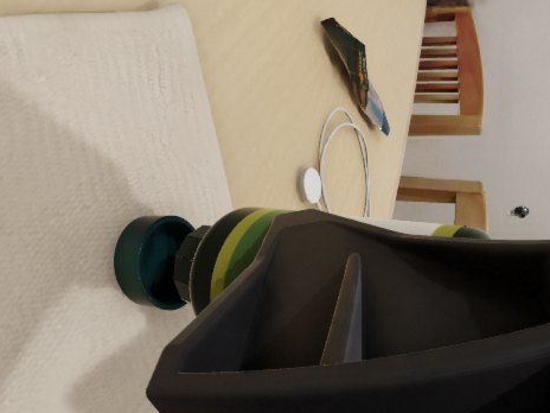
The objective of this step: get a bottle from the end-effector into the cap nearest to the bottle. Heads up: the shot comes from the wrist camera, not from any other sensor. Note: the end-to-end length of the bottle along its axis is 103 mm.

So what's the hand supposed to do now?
Tilt the bottle's back end 7.0° up in the image and 7.6° away from the camera, pivoting on its leading end. Shift the bottle 2.2 mm toward the camera. Then slide it straight in.
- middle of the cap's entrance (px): [173, 263]
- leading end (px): [207, 266]
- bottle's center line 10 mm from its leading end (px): [225, 271]
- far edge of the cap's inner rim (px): [201, 265]
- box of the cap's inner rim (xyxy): [141, 220, 201, 305]
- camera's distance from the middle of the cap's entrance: 17.9 cm
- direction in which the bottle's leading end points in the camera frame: [-0.76, -0.02, 0.65]

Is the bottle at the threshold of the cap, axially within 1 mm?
no
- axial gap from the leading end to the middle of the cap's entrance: 16.2 mm
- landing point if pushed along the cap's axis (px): [177, 264]
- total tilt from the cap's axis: 10.3°
